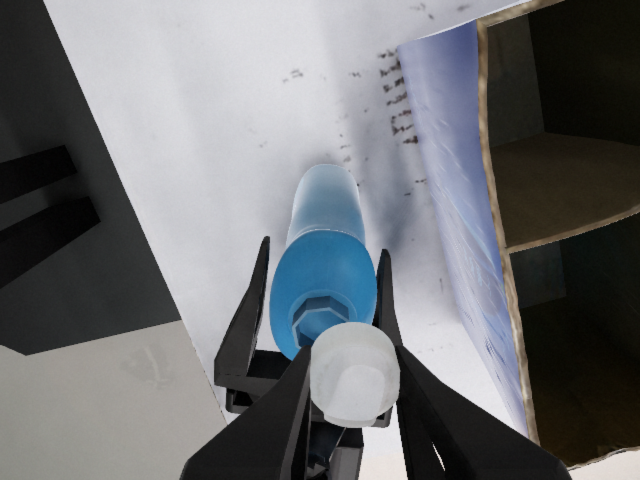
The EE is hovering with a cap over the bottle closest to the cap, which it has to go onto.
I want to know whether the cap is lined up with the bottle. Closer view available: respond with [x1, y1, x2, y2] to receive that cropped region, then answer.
[250, 230, 480, 460]
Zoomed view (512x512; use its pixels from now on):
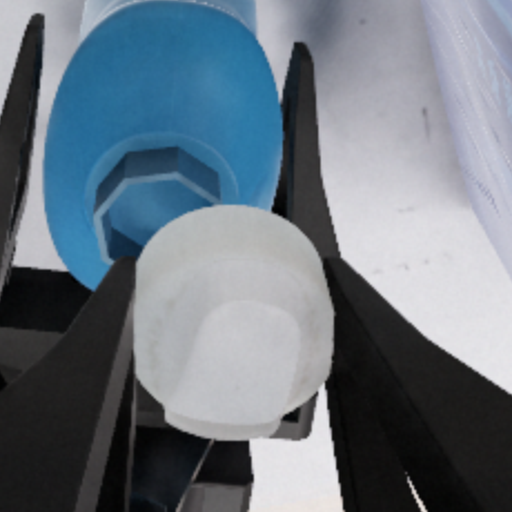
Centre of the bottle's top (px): (160, 230)
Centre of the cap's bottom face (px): (228, 286)
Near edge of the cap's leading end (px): (228, 204)
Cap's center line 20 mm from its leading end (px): (235, 372)
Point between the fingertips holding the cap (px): (228, 288)
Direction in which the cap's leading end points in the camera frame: [0.02, -0.38, 0.93]
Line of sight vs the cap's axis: 37 degrees
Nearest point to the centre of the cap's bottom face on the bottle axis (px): (157, 320)
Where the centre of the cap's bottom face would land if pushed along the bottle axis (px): (221, 200)
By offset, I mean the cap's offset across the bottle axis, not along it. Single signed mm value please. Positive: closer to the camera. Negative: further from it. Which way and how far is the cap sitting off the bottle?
6
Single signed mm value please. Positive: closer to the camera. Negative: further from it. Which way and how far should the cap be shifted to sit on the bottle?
-6
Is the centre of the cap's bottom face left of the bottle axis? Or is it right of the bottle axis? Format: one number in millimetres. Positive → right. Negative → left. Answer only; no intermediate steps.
12
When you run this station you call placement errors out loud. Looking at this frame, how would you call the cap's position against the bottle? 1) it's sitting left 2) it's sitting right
2
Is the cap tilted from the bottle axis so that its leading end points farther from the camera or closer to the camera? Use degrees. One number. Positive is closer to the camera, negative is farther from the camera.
1
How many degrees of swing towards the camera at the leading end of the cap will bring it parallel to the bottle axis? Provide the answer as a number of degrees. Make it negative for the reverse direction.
-1
